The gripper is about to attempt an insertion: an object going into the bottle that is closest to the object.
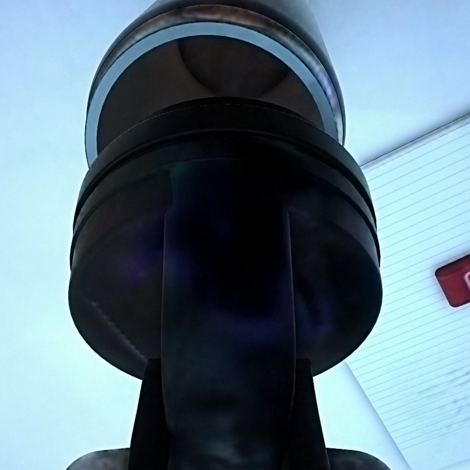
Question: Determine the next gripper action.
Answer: Tilt the object's rear end 7° left and 18° toward the camera, pivoting on its leading end. Shift the object 7 mm left and 4 mm toward the camera. Then guide it straight in.
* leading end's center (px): x=225, y=204
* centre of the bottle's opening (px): x=211, y=154
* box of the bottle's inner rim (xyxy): [95, 33, 326, 255]
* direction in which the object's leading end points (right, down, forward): [-0.03, -0.74, 0.67]
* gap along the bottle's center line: 26 mm
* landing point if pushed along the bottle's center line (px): x=230, y=170
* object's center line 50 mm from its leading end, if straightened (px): x=210, y=305
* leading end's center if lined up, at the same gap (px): x=203, y=186
